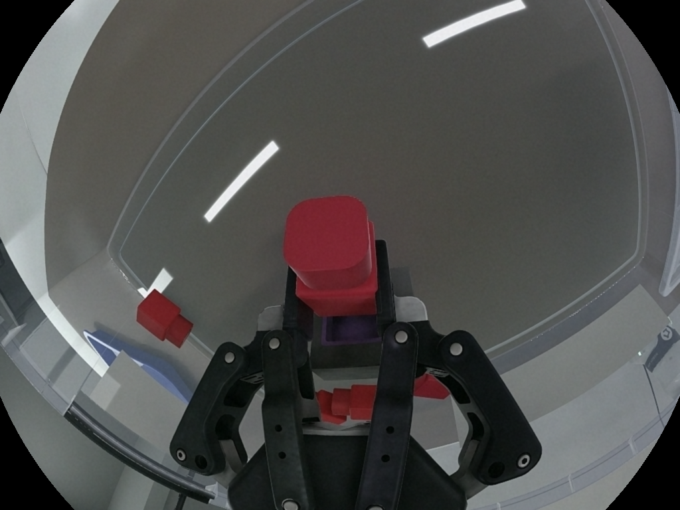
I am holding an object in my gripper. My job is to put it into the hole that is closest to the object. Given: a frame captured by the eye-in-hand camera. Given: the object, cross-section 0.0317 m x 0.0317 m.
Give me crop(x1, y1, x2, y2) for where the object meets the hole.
crop(270, 120, 520, 370)
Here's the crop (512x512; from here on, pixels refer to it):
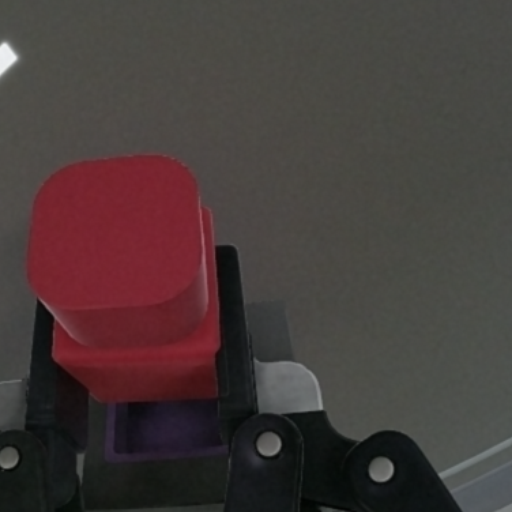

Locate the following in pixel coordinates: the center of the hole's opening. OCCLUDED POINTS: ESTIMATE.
(178, 390)

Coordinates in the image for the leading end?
(158, 341)

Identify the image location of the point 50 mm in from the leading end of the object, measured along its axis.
(121, 248)

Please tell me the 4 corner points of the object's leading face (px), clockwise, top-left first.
(100, 289), (216, 280), (223, 397), (97, 403)

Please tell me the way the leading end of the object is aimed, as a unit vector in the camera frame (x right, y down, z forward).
[0.16, 0.43, 0.89]

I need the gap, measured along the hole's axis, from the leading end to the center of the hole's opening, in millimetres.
8.3 mm

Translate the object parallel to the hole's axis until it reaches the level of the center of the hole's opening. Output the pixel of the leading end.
(165, 357)

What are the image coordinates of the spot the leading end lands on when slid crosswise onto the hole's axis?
(171, 374)

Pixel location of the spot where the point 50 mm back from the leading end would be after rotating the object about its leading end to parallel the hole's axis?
(100, 193)

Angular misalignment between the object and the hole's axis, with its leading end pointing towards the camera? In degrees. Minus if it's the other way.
-16.3

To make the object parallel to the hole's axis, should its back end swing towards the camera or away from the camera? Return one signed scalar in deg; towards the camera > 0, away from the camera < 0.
-16.3

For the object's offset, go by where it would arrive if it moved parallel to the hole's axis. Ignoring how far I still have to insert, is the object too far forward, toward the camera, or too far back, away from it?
It's too far back.

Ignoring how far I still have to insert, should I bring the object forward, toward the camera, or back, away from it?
I should bring it forward.

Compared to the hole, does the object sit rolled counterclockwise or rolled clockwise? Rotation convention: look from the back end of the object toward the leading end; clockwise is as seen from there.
Clockwise

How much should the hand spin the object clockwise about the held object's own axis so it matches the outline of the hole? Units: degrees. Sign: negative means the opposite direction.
-1.5

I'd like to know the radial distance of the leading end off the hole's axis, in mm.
11.0 mm

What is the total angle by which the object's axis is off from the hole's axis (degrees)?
16.3°
